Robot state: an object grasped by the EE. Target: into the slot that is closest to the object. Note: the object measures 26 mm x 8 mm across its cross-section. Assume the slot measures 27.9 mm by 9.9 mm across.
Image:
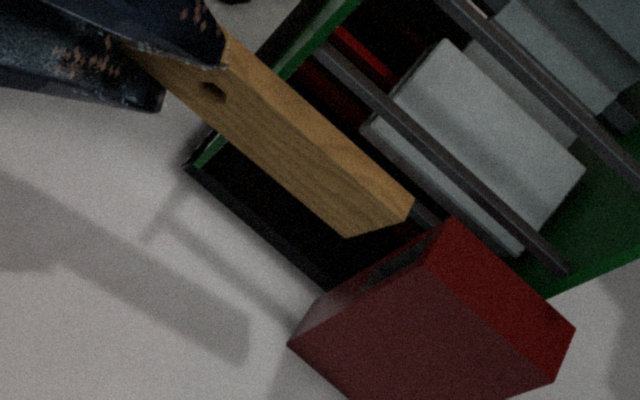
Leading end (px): (380, 219)
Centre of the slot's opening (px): (394, 265)
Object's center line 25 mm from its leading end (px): (311, 160)
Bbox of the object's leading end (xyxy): [345, 198, 417, 240]
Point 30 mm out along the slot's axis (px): (314, 193)
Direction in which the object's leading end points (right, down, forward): [0.72, 0.61, 0.34]
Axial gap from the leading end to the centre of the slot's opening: 14 mm
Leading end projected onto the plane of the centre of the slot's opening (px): (417, 253)
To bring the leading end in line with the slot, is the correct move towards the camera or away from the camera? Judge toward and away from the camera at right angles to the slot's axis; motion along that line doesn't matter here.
Away
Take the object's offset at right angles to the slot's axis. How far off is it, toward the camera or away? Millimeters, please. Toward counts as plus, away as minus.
+11 mm
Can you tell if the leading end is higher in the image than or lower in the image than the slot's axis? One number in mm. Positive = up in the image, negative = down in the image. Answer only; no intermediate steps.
7
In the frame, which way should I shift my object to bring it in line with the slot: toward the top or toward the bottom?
bottom
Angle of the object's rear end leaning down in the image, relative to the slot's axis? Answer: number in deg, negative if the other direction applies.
1
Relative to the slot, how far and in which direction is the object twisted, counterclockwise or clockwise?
It's twisted 6° clockwise.
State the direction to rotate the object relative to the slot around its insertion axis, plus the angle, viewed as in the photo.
counterclockwise, 6°
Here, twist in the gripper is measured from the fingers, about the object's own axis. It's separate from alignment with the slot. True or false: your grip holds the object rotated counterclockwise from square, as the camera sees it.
False
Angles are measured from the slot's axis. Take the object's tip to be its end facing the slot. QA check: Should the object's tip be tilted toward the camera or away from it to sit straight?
The tip should be tilted 12° toward the camera.
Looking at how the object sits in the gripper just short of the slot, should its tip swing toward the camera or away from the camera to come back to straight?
Its tip should swing 12° toward the camera.
